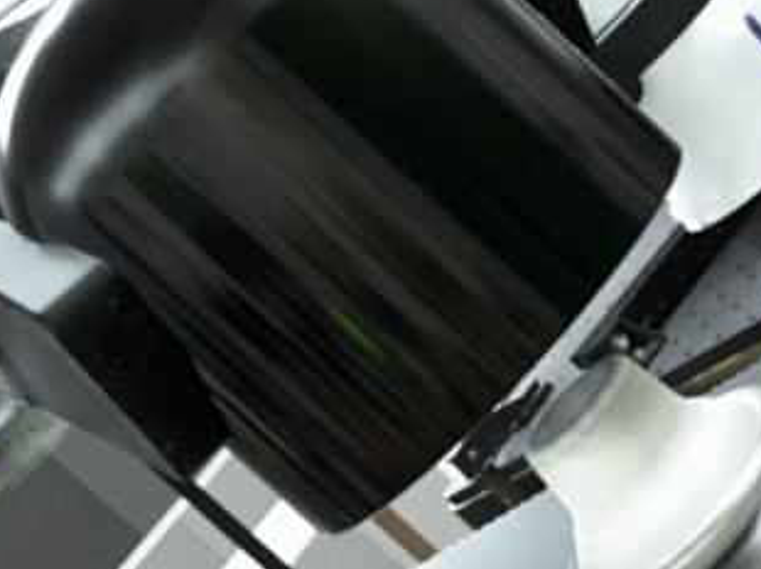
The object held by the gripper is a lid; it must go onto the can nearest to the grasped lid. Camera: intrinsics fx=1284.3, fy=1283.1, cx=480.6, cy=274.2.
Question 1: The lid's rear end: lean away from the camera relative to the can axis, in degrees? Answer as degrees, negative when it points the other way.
0
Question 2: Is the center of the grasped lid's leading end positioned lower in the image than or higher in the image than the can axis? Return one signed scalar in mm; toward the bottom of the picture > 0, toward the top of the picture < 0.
0.1
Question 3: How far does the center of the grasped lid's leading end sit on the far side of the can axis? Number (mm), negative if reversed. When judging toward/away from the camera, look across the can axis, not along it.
-4.7
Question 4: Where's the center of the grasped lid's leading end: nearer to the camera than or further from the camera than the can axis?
nearer
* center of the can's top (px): (571, 403)
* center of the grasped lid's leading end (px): (497, 335)
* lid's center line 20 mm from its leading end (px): (353, 203)
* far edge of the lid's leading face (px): (473, 313)
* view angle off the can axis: 77 deg
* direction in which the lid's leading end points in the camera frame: [0.73, 0.68, 0.11]
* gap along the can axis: 11.6 mm
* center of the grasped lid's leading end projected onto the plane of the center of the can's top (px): (577, 411)
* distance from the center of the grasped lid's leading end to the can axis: 4.7 mm
